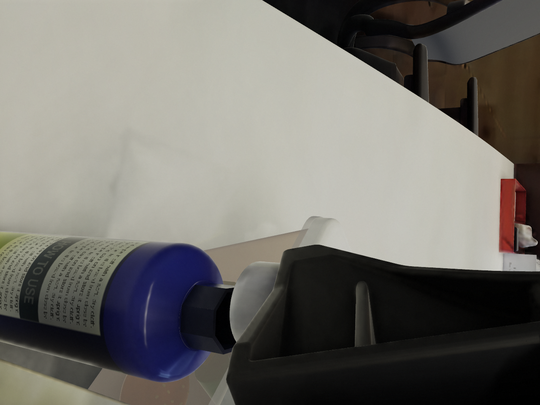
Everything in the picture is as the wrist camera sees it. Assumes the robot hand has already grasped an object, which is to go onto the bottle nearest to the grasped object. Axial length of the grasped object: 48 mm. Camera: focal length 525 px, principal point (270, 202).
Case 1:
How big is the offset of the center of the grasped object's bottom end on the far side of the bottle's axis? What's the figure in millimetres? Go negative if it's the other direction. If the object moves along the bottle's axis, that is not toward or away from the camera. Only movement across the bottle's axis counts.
-3.5
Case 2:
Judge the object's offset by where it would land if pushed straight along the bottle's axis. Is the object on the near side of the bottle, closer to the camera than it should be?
Yes
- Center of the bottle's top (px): (232, 320)
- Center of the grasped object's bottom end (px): (254, 304)
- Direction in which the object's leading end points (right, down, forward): [-0.85, -0.02, 0.52]
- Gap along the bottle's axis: 10.1 mm
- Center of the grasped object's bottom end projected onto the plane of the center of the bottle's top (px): (229, 301)
